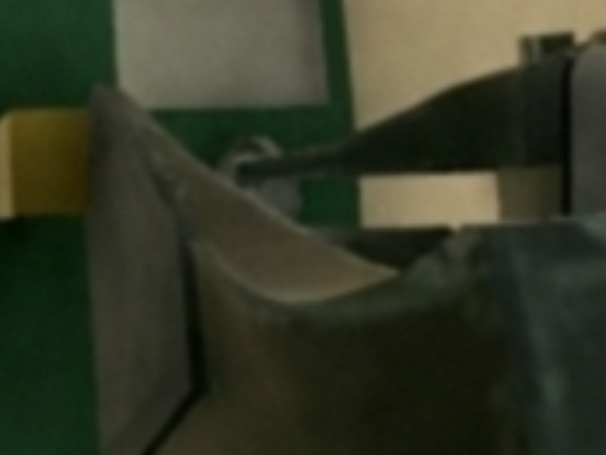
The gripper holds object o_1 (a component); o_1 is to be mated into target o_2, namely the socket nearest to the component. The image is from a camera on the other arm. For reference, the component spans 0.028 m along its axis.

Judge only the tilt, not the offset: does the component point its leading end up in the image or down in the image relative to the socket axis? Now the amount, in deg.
4° up
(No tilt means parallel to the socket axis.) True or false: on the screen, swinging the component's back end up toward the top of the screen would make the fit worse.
False
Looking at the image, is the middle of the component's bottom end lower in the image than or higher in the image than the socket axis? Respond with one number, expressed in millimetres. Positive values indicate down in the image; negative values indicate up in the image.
3.8
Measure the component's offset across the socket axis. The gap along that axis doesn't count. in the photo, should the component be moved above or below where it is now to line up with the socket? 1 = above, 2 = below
1
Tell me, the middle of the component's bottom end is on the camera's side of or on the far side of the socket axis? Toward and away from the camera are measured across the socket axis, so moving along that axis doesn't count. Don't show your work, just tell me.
Camera's side
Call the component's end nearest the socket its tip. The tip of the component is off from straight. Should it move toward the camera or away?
toward
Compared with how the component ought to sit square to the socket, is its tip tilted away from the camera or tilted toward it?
Away from the camera
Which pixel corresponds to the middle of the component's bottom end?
[253, 193]
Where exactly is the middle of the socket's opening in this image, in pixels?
[256, 181]
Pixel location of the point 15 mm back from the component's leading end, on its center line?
[265, 195]
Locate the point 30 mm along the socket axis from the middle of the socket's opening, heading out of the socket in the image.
[305, 174]
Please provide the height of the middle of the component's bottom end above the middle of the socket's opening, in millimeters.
11.6
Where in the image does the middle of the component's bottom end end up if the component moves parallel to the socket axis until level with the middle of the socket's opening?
[235, 194]
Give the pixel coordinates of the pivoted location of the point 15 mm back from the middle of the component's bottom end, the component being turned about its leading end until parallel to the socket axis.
[277, 190]
